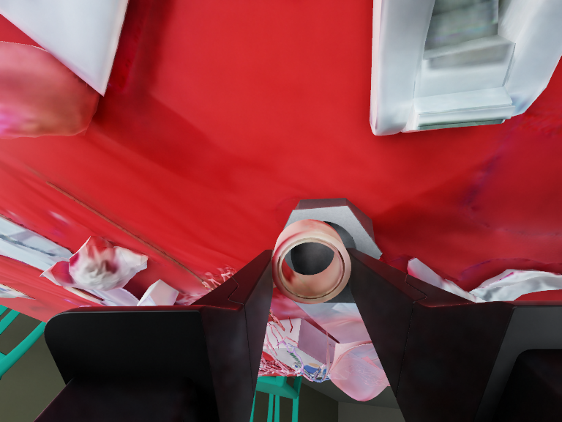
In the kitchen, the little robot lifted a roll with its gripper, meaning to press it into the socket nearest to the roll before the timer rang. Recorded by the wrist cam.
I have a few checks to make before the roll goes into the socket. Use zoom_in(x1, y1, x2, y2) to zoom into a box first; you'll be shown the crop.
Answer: zoom_in(250, 160, 410, 320)
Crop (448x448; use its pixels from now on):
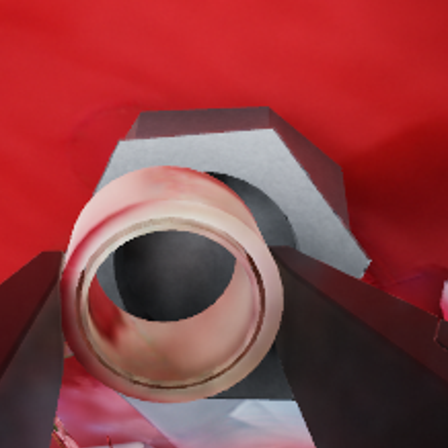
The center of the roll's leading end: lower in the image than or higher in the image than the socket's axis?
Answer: Higher
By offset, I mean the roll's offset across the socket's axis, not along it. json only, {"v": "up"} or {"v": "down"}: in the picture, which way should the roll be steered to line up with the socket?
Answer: {"v": "down"}
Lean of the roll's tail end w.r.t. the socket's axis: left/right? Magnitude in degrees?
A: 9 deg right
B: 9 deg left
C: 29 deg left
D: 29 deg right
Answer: A
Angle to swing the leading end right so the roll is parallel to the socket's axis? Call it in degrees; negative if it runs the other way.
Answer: 9
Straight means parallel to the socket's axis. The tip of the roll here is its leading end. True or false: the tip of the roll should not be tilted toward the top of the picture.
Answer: True
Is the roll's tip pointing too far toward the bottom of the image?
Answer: No
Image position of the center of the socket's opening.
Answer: (204, 265)
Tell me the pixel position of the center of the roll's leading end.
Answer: (164, 256)
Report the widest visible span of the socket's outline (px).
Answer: 194 px
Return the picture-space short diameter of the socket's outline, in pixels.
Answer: 184 px
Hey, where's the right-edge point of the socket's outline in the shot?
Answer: (304, 270)
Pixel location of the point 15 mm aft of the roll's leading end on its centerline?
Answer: (169, 298)
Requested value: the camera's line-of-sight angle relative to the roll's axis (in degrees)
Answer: 27 deg
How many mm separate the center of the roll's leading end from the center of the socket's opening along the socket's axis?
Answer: Can't tell exactly when looking along the axis: roughly 4 to 18 mm. A side view would settle it.
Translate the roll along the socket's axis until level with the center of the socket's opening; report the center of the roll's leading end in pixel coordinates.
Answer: (168, 249)
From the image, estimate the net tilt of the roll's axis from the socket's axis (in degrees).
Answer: 19 deg
